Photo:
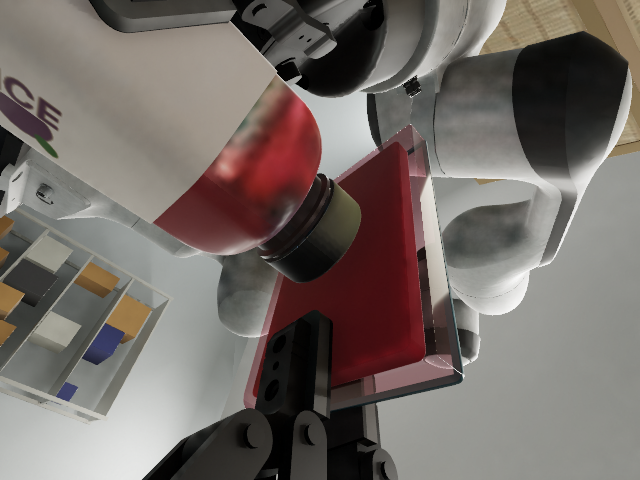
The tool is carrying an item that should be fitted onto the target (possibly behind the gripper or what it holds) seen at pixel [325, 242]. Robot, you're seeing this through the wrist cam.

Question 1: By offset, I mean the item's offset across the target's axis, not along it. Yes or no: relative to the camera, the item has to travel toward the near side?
Yes

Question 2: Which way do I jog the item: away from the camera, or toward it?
toward

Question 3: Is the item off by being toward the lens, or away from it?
Away from the lens, 1.7 mm.
